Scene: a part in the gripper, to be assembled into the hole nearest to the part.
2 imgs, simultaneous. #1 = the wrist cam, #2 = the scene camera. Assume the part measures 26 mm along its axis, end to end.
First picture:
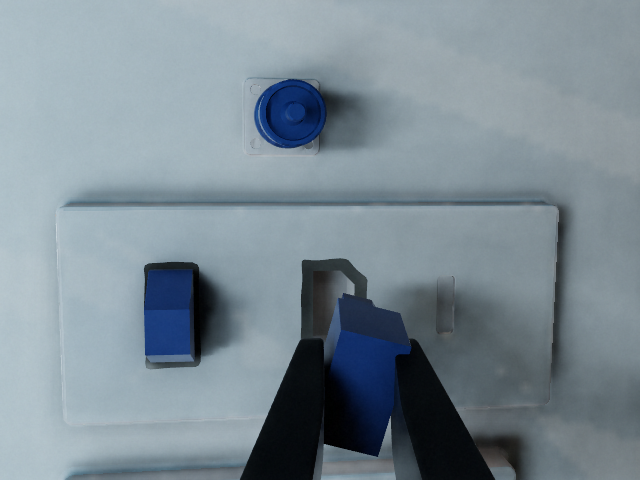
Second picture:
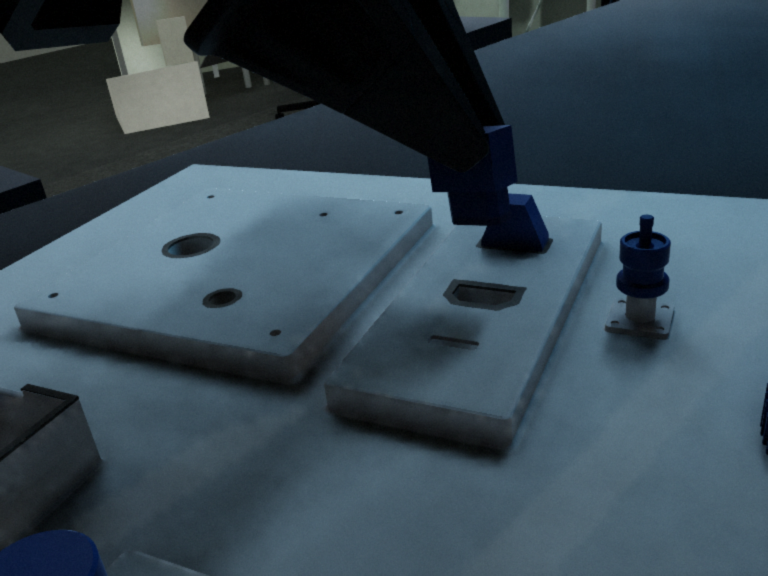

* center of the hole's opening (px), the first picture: (333, 309)
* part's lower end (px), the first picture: (351, 335)
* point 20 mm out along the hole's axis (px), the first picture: (348, 330)
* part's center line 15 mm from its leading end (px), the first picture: (354, 366)
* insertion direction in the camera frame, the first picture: [-0.14, -0.13, 0.98]
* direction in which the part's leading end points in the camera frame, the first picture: [0.00, -0.26, 0.97]
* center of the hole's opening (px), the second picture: (482, 294)
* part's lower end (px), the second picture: (479, 221)
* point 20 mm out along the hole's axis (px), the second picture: (479, 234)
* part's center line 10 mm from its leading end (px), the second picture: (475, 187)
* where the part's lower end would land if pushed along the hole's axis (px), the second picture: (482, 294)
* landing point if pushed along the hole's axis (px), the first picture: (333, 309)
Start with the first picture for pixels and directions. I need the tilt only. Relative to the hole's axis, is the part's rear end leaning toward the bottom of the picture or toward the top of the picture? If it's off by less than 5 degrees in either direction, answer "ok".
down
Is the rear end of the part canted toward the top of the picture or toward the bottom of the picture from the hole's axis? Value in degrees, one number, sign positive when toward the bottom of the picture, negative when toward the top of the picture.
+7
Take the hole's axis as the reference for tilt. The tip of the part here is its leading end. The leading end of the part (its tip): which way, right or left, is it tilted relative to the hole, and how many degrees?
Right, 8°
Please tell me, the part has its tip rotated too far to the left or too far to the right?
Too far to the right.
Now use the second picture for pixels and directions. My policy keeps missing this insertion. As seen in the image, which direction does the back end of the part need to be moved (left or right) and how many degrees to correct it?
Right, 4 degrees
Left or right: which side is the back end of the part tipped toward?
Left
